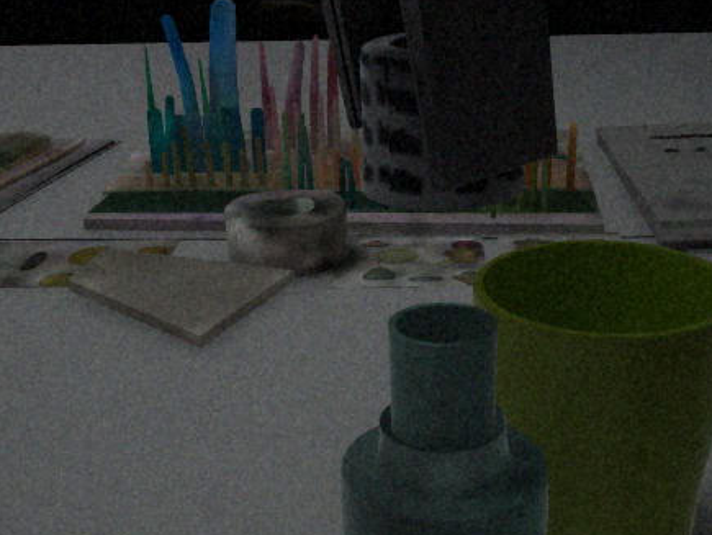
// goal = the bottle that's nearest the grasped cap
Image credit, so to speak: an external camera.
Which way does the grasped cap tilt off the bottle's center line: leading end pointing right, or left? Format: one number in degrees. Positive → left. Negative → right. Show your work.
Leading end at (443,184)
10 mm back along its center line: (441,125)
If it were straight, that would be at (442,124)
The difference has a component of 1.0 px left
At about 6.14 px/mm, that's 1.0 / 6.14 = 0.2 mm
Its top leans asin(0.2 / 10) = 1° that way, so its leading end points right
Answer: -1
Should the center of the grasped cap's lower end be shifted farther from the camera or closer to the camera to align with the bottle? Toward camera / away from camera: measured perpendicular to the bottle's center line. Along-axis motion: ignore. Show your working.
Leading end at (443,184), bottle at (442,323)
Gap along the axis ≈ 27.2 mm
Pushed straight on, it lands at (444,332)
Its miss has a component of 9.5 px closer to the camera
Scale that way ≈ 2.26 px/mm
Offset = 9.5 / 2.26 = 4.2 mm
Answer: Farther
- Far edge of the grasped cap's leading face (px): (443,162)
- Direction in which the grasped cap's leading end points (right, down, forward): [0.04, 0.89, 0.46]
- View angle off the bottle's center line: 66 degrees
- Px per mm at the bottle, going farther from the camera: 2.2
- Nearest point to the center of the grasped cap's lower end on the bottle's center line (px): (441,177)
